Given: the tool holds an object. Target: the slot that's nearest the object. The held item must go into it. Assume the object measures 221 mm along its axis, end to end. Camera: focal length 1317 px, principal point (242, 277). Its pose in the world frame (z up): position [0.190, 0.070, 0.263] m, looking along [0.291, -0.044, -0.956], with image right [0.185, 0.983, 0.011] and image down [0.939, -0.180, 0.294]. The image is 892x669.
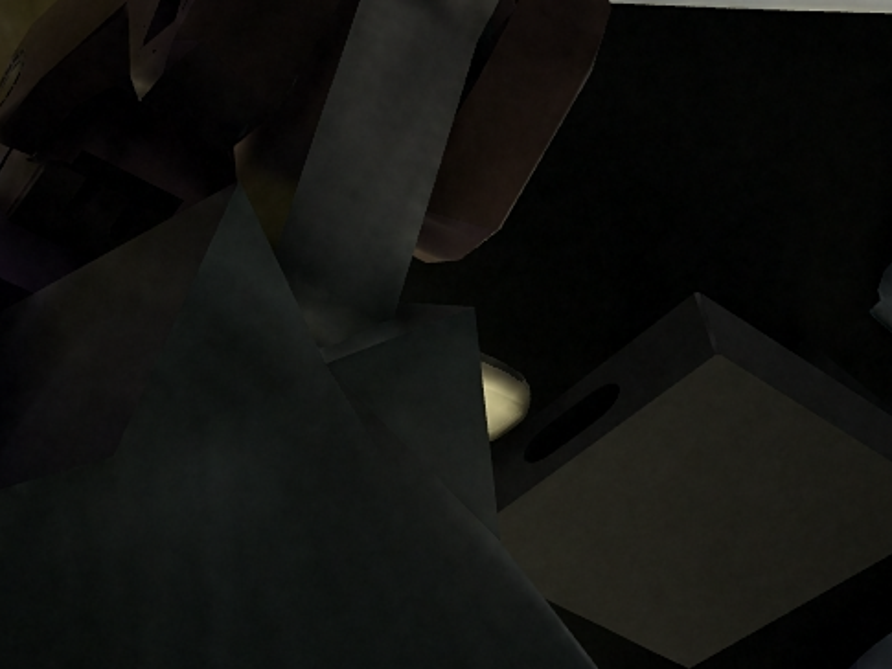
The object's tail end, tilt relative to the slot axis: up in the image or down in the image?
down
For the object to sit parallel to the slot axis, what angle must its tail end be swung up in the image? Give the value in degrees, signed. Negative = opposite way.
+3
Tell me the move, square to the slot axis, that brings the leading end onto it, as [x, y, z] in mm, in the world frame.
[-3.7, 6.1, 8.3]
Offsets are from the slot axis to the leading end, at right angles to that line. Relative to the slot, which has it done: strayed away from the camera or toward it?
away
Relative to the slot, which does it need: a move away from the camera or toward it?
toward
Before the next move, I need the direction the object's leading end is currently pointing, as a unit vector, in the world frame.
[0.63, 0.70, -0.32]
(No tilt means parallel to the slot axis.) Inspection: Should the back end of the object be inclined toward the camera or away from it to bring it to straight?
The back end should be inclined 6° away from the camera.
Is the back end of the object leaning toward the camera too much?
Yes
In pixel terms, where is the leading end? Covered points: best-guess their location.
(513, 424)
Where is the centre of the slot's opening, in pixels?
(570, 423)
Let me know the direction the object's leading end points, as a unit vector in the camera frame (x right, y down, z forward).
[0.81, 0.37, 0.46]
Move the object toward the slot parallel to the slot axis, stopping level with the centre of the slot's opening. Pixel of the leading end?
(524, 430)
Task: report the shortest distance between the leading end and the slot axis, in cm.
1.10
